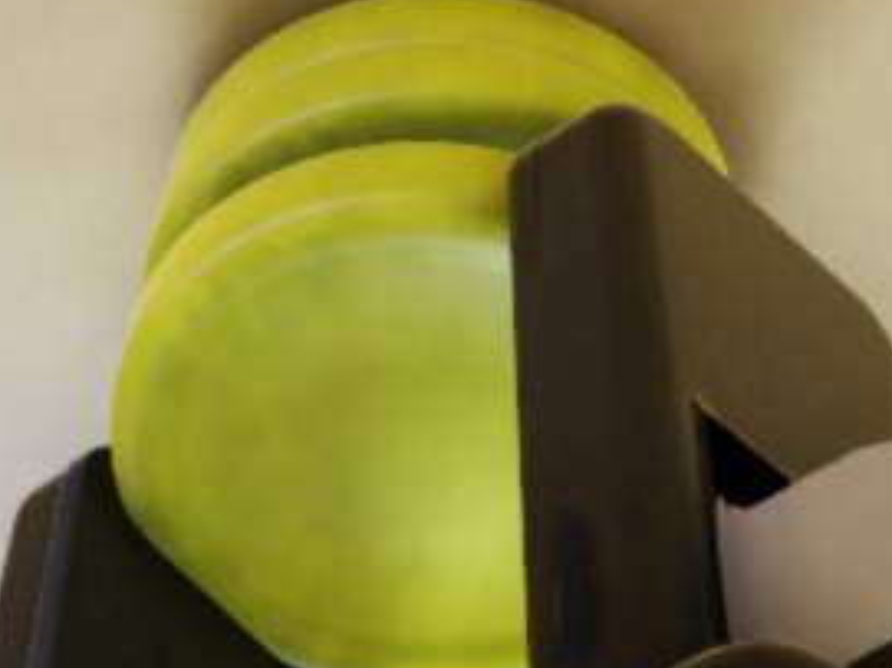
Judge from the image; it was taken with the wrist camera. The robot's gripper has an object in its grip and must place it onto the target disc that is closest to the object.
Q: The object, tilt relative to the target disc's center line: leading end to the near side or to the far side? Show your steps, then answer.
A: Leading end at (431, 395)
10 mm back along its center line: (423, 527)
If it were straight, that would be at (423, 540)
The difference has a component of 12.2 px to the near side
At about 14.9 px/mm, that's 12.2 / 14.9 = 0.8 mm
Its tail end leans asin(0.8 / 10) = 5° that way, so its leading end points to the far side
Answer: far side

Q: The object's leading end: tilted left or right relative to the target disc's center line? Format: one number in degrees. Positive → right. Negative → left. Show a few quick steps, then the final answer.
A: Leading end at (431, 395)
10 mm back along its center line: (423, 527)
If it were straight, that would be at (423, 540)
The difference has a component of 1.3 px left
At about 21.0 px/mm, that's 1.3 / 21.0 = 0.1 mm
Its tail end leans asin(0.1 / 10) = 1° that way, so its leading end points right
Answer: 1

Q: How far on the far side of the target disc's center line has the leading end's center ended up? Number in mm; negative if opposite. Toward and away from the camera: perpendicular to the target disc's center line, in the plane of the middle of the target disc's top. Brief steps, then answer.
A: Leading end at (431, 395), target disc at (438, 342)
Gap along the axis ≈ 3.7 mm
Pushed straight on, it lands at (433, 346)
Its miss has a component of 4.1 px to the far side
Scale that way ≈ 14.36 px/mm
Offset = 4.1 / 14.36 = 0.3 mm
Answer: 0.3

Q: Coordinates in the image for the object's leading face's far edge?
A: (419, 628)

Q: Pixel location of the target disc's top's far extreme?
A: (428, 558)

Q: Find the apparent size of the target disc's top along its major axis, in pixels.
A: 608 px

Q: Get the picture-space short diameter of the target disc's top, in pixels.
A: 455 px

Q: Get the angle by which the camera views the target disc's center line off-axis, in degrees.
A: 42 deg

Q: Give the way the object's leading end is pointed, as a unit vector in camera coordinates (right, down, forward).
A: [0.09, -0.47, 0.88]
